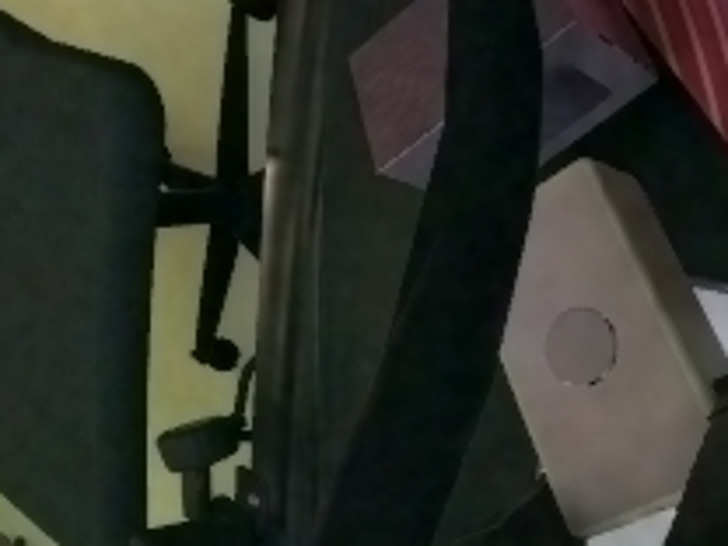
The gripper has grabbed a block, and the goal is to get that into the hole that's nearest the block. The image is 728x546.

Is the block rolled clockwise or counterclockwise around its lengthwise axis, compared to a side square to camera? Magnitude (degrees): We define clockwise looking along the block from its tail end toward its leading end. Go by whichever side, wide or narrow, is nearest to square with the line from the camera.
25.3 degrees counterclockwise
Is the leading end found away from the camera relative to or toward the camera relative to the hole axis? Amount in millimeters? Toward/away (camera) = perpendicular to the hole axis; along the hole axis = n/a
3 mm away
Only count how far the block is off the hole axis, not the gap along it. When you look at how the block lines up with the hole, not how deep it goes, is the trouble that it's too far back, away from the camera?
Yes
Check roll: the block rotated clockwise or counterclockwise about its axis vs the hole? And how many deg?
1.2 degrees clockwise
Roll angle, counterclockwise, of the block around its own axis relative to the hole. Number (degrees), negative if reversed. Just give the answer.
-1.2
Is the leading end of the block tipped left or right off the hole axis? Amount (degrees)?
0.1 degrees left
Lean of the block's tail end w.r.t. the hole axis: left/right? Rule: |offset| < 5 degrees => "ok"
ok
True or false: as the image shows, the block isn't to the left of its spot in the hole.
False
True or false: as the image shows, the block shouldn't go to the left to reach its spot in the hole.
True
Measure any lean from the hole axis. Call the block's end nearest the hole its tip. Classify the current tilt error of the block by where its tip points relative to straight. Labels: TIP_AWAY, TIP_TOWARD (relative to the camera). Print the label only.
TIP_TOWARD
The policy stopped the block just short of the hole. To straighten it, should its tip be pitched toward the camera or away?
Its tip should be pitched away from the camera.
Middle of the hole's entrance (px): [526, 123]
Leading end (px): [546, 204]
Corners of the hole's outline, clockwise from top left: [434, 152], [560, 57], [615, 92], [497, 178]
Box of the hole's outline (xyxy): [434, 57, 615, 178]
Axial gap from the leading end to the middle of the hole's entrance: 20 mm
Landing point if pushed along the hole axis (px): [518, 132]
